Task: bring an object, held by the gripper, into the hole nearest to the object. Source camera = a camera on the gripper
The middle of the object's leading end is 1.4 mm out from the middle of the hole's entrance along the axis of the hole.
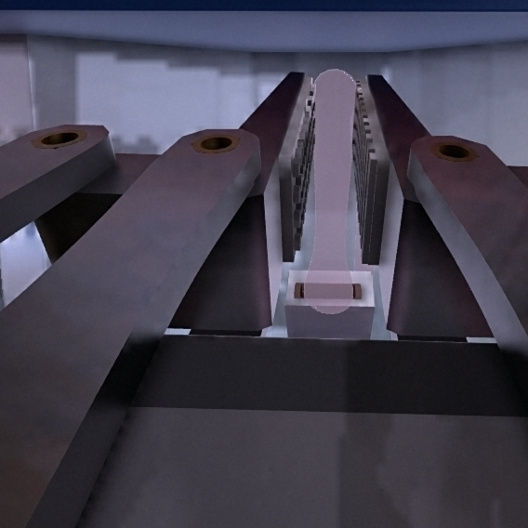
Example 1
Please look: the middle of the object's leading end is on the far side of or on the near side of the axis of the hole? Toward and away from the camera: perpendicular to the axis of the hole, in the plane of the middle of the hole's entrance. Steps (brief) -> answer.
Leading end at (327, 312), hole at (327, 290)
Gap along the axis ≈ 1.4 mm
Pushed straight in, it lands at (327, 314)
Its miss has a component of 23.3 px to the near side
Scale that way ≈ 1.88 px/mm
Offset = 23.3 / 1.88 = 12.4 mm
Answer: near side
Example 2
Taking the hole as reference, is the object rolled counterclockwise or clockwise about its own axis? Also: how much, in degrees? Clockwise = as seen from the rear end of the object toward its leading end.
6° clockwise
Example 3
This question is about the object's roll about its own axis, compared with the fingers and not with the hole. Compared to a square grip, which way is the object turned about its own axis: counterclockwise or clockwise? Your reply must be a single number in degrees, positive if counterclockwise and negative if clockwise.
-5
